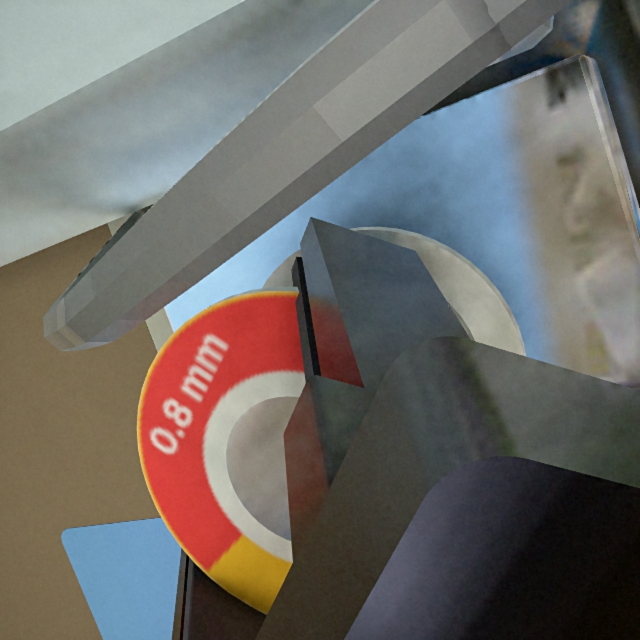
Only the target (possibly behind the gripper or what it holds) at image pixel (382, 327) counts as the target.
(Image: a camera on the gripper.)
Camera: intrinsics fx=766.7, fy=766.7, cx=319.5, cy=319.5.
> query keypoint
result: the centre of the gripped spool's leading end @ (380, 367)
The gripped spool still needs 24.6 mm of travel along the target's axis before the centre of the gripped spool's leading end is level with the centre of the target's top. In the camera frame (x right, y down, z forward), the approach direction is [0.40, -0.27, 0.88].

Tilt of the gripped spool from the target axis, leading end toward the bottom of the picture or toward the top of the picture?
up

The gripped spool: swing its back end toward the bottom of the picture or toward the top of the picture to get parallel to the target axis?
up

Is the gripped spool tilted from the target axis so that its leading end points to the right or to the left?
left

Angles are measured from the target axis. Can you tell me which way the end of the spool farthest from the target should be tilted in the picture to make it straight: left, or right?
Left
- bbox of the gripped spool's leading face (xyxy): [251, 226, 527, 493]
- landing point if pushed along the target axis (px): (420, 328)
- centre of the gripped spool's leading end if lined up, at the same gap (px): (337, 365)
